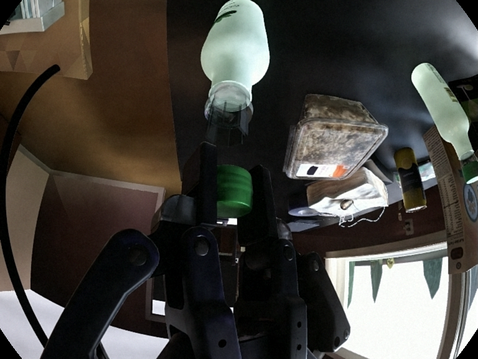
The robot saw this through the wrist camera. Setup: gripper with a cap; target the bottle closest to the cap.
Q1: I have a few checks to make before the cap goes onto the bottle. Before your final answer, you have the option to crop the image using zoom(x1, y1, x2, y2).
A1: zoom(150, 80, 310, 240)
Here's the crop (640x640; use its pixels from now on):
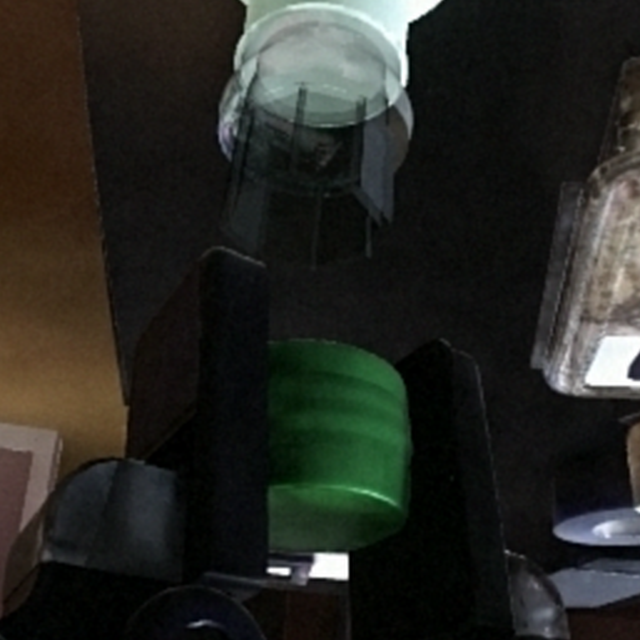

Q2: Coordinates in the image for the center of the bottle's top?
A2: (303, 224)

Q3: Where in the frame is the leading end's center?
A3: (302, 390)

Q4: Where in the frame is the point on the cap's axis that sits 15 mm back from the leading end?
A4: (300, 505)

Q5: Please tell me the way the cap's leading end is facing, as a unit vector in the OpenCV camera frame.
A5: [-0.01, -0.89, 0.47]

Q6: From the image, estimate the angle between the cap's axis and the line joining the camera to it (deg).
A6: 61.7 degrees

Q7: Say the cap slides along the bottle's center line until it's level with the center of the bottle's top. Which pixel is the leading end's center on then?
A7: (313, 274)

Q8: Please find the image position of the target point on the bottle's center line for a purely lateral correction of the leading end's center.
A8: (290, 349)

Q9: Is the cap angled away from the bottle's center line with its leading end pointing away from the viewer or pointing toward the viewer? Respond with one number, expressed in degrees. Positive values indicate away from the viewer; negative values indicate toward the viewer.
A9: 5.5

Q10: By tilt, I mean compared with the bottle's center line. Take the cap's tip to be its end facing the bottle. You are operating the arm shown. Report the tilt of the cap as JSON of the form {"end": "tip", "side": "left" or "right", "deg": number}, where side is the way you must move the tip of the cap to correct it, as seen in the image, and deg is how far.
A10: {"end": "tip", "side": "right", "deg": 3.3}

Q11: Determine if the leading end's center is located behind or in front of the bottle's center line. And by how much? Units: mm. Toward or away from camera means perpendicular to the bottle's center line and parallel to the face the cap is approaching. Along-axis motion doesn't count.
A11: behind, 11.2 mm

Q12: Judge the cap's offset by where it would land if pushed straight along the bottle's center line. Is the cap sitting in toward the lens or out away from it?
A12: out
